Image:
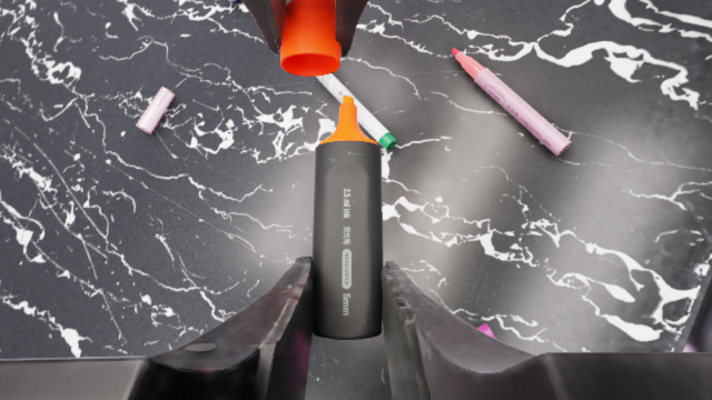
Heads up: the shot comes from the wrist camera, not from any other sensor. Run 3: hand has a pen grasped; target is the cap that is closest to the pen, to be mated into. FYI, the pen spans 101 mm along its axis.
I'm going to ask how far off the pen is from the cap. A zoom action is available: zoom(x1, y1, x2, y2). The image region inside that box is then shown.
zoom(230, 0, 450, 220)
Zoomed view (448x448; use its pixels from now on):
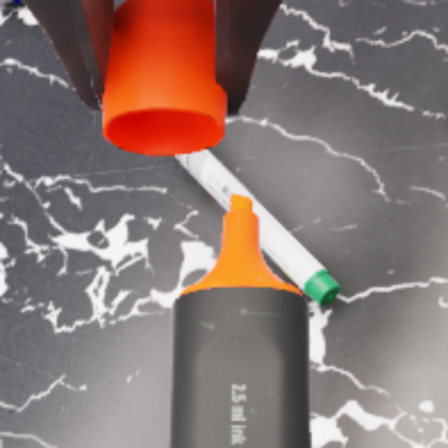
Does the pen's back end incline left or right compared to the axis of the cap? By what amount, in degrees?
0°
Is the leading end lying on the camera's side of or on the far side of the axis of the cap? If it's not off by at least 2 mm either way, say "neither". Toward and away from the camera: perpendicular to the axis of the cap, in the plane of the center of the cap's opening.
neither
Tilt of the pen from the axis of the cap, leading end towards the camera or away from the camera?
Away
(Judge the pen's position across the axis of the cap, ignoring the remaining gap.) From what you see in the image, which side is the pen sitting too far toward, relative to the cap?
The right
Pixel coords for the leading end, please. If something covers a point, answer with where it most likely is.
[241, 194]
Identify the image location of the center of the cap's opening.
[163, 132]
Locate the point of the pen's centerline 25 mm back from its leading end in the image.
[240, 296]
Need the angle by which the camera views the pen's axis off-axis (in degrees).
54°
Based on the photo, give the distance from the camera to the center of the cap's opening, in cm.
18.5 cm
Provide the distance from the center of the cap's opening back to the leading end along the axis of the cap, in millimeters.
14.1 mm
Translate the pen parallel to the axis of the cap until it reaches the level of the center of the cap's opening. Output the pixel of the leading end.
[241, 138]
